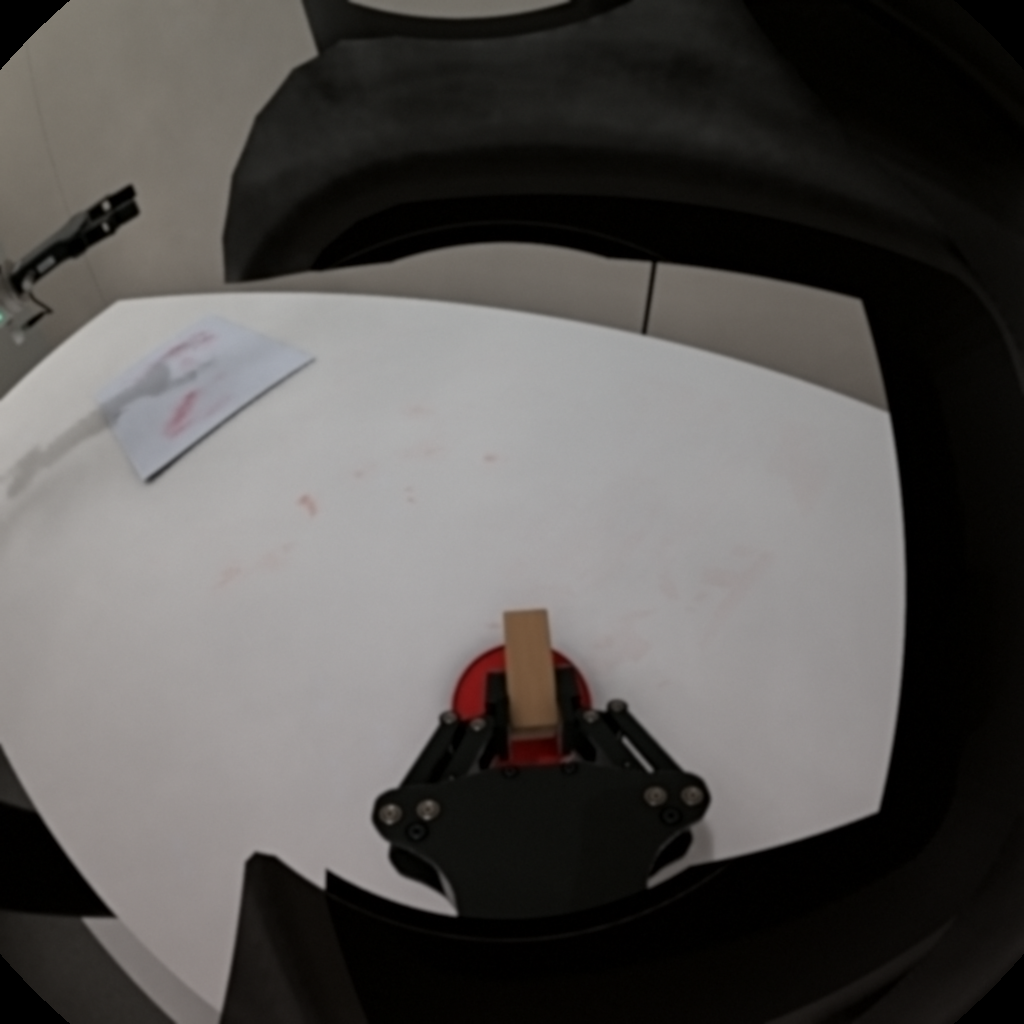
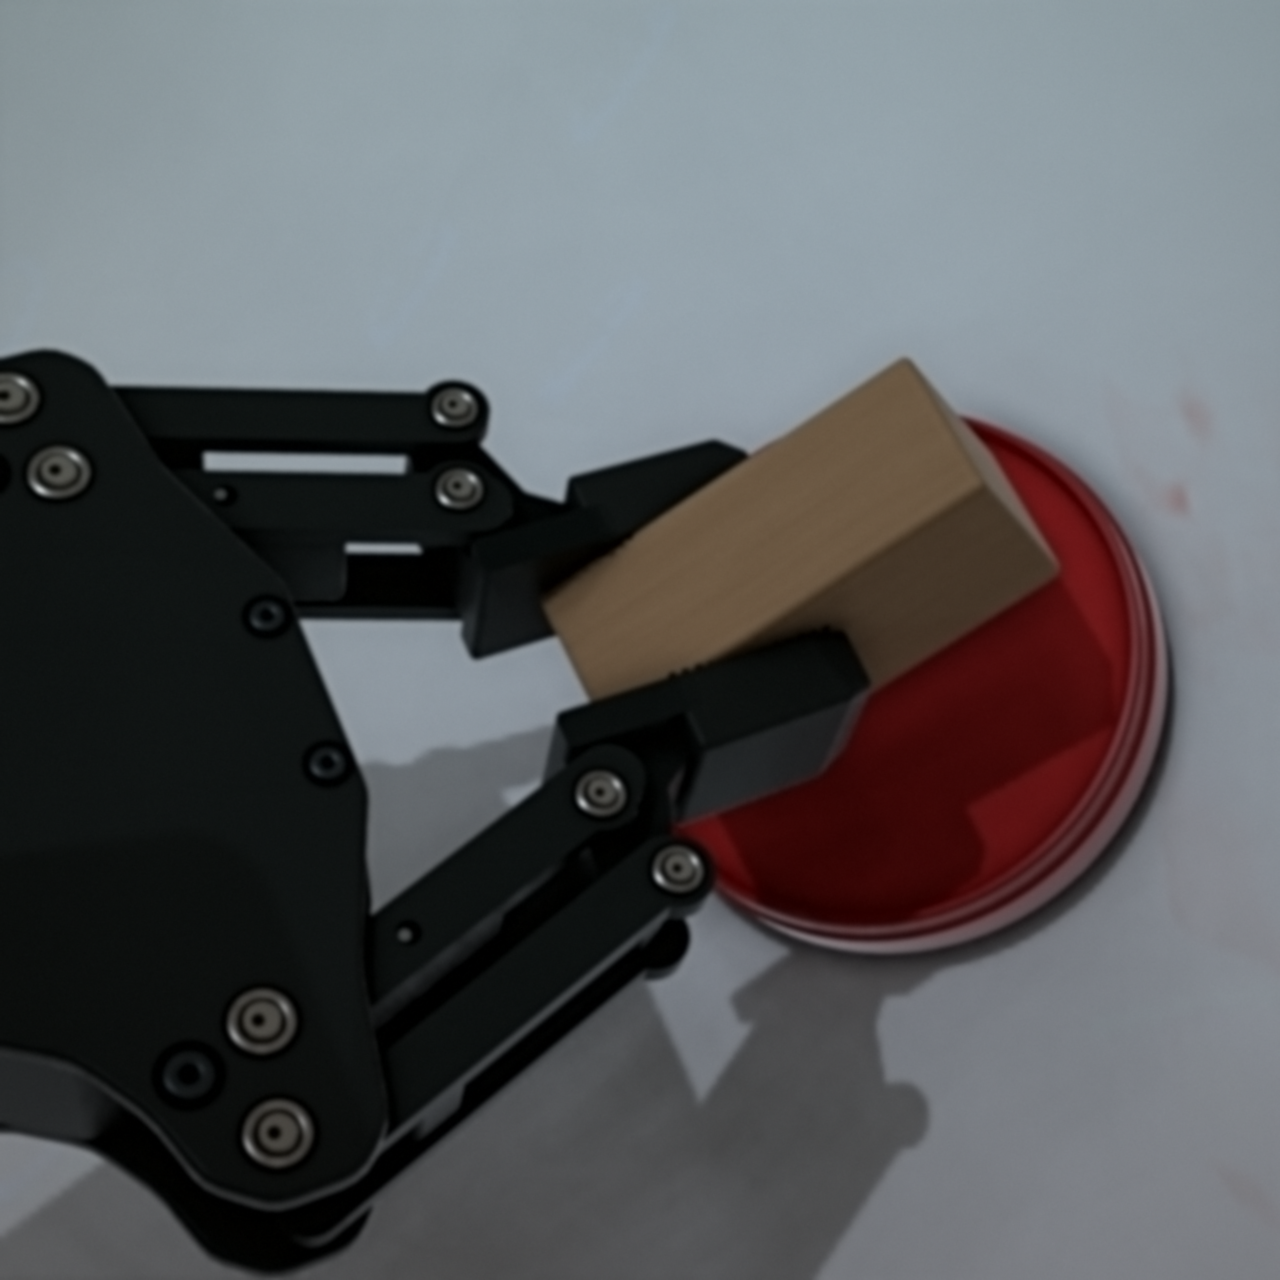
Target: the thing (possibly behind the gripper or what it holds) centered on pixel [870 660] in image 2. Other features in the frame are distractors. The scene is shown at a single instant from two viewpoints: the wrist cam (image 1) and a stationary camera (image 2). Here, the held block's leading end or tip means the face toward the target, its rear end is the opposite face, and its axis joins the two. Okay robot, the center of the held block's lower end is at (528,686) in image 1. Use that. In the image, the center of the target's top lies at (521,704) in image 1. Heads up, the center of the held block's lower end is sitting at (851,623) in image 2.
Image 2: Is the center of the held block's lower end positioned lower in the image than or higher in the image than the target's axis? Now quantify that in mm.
2.0 mm lower
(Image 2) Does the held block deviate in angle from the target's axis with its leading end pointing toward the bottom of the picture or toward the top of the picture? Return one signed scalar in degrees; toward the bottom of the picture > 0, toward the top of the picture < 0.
-1
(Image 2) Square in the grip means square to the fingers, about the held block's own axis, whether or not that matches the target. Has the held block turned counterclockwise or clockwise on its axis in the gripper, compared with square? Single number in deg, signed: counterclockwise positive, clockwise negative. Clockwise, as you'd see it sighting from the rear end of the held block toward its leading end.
1
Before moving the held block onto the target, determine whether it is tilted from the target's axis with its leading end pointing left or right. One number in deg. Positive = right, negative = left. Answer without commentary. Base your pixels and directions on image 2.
3
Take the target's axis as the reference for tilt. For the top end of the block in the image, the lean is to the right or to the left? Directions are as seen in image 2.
left
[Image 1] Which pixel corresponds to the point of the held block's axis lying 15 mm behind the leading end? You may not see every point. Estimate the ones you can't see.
(529,676)
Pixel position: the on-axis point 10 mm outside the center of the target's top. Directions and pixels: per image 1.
(521,698)
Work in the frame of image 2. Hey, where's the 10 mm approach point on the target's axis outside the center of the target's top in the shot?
(845,635)
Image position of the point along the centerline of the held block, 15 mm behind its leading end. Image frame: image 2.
(804,584)
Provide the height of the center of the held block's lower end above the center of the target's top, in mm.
19.7
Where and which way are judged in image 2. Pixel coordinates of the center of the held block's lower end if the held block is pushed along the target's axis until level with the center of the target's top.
(901,673)
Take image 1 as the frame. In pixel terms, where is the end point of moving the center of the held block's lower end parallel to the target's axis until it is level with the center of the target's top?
(528,699)
